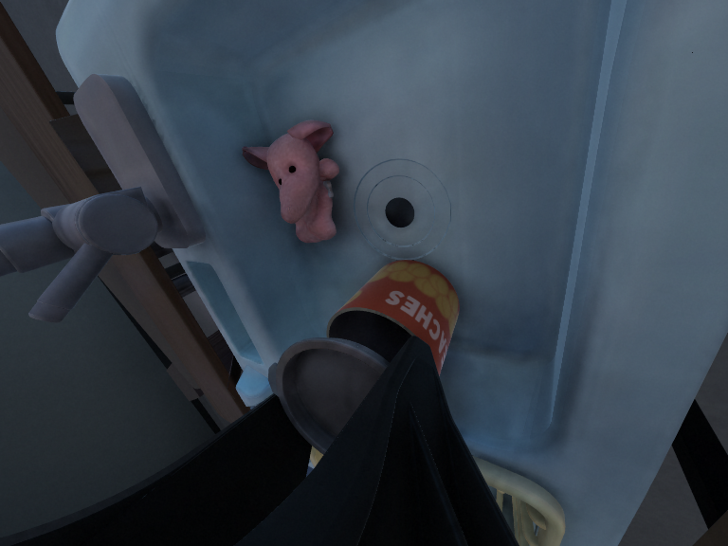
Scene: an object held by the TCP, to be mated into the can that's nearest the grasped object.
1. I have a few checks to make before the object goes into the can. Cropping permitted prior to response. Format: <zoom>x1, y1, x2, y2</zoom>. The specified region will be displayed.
<zoom>220, 276, 490, 546</zoom>
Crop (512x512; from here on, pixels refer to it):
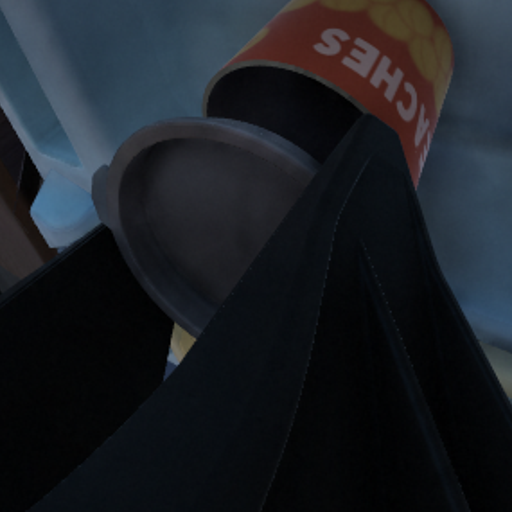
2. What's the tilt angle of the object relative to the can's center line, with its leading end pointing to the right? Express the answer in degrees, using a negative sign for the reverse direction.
-1.0
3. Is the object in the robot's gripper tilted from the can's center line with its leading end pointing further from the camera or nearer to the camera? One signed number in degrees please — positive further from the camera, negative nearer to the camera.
12.0
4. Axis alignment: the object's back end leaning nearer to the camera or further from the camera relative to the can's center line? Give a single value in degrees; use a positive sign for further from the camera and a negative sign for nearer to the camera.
-12.0
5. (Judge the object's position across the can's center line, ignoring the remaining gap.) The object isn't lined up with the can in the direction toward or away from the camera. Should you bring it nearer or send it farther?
Farther
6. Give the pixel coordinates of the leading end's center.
[246, 228]
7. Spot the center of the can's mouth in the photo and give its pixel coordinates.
[296, 155]
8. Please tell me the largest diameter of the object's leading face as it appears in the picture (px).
263 px
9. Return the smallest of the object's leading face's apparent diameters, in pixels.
172 px
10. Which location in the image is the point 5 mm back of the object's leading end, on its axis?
[236, 245]
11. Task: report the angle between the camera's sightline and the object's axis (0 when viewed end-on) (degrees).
52.1°
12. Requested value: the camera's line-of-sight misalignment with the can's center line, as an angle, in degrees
54.9°
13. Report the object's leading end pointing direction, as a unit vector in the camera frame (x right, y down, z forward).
[0.40, -0.32, 0.86]
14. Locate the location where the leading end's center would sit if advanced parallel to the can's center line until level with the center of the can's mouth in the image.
[297, 148]
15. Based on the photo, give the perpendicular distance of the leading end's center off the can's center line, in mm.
3.1 mm
